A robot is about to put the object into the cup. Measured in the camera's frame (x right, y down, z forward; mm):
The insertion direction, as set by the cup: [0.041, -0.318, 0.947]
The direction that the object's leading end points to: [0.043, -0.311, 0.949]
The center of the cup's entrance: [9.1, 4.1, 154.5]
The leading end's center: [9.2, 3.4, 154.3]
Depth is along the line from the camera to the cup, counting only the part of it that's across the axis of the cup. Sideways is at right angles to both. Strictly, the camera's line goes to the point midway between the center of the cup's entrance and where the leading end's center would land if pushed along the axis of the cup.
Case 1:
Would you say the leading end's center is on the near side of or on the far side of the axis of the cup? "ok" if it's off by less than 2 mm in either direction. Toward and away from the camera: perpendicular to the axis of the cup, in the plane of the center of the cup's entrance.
ok

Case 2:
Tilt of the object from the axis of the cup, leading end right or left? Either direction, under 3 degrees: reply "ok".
ok

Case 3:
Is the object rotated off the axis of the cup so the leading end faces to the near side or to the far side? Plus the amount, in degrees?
0 degrees
